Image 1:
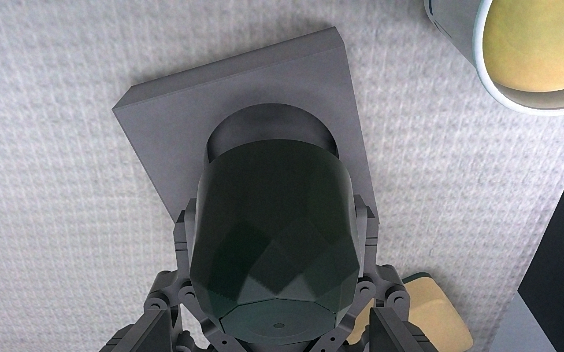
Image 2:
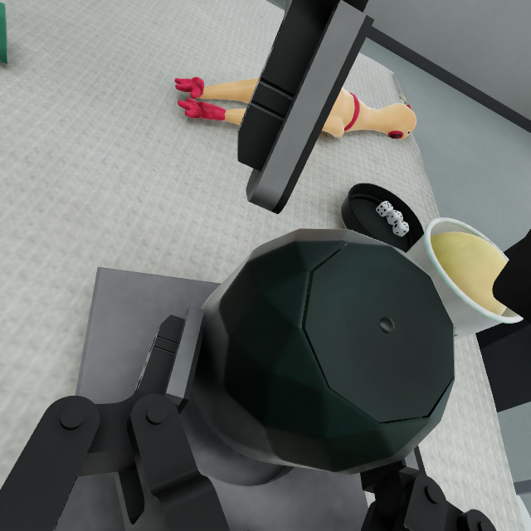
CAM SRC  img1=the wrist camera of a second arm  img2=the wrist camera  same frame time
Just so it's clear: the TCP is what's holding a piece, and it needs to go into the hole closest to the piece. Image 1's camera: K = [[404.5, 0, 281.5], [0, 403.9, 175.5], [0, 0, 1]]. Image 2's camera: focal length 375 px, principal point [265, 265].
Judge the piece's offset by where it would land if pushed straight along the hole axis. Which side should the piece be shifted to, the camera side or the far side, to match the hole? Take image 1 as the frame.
The far side, 3 mm.
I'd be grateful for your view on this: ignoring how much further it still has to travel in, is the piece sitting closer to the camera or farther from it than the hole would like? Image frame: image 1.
closer
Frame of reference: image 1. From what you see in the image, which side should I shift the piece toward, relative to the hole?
The left
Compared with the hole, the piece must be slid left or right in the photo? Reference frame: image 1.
Left
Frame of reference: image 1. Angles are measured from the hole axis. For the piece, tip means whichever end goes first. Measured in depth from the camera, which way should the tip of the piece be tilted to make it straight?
Away from the camera
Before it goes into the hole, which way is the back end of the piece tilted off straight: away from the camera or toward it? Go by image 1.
The back end is tilted 15.9° away from the camera.
